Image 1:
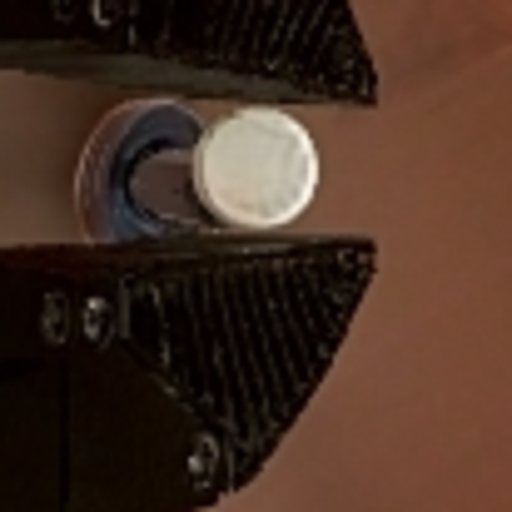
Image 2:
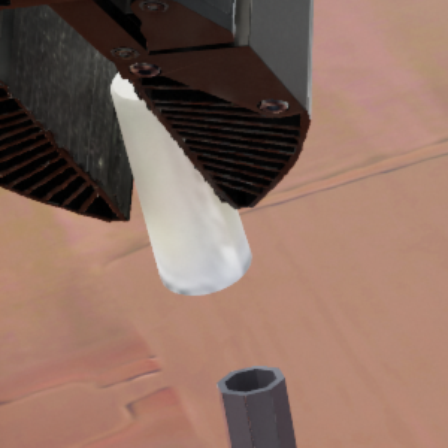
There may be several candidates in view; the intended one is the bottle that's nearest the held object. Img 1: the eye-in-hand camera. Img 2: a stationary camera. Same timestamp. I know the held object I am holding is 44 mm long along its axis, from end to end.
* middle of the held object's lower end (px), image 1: (248, 169)
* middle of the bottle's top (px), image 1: (220, 190)
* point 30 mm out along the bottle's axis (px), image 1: (272, 196)
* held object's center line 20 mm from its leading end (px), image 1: (252, 169)
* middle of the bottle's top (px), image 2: (250, 380)
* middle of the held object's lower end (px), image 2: (206, 265)
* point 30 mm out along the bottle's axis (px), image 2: (224, 234)
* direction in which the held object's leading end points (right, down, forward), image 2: [0.19, 0.79, 0.58]
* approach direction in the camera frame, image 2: [0.14, 0.92, 0.37]
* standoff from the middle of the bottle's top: 24.9 mm
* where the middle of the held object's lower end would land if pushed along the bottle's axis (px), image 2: (227, 386)
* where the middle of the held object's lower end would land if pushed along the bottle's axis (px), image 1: (207, 166)
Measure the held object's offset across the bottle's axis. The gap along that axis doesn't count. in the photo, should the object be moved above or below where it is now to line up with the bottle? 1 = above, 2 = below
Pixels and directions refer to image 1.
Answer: 2
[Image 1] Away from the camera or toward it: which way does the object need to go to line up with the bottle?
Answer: away
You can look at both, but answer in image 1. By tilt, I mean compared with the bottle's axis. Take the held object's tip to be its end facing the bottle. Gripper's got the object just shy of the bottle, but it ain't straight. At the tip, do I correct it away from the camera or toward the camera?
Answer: Toward
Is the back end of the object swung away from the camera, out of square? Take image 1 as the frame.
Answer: No
